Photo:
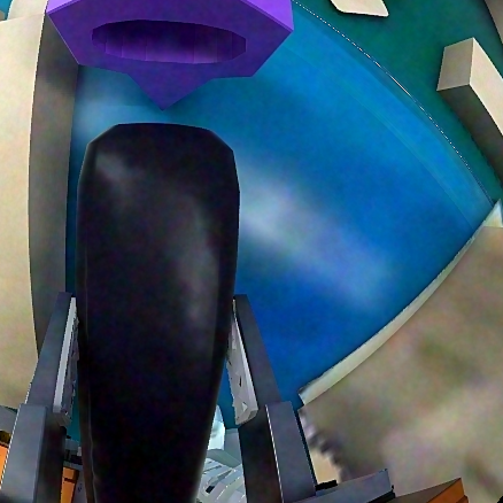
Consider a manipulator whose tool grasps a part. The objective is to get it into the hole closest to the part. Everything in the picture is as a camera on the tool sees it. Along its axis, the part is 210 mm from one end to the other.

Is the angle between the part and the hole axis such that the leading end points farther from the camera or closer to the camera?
farther
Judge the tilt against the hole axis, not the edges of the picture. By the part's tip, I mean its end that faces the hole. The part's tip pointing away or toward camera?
away
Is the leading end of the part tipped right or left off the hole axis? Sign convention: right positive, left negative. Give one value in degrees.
-1
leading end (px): (161, 127)
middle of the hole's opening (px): (168, 44)
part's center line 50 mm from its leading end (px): (153, 279)
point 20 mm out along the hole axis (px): (164, 95)
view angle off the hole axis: 63°
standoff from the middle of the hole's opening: 31.3 mm
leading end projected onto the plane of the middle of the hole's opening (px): (167, 44)
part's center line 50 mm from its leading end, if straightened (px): (151, 275)
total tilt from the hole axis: 6°
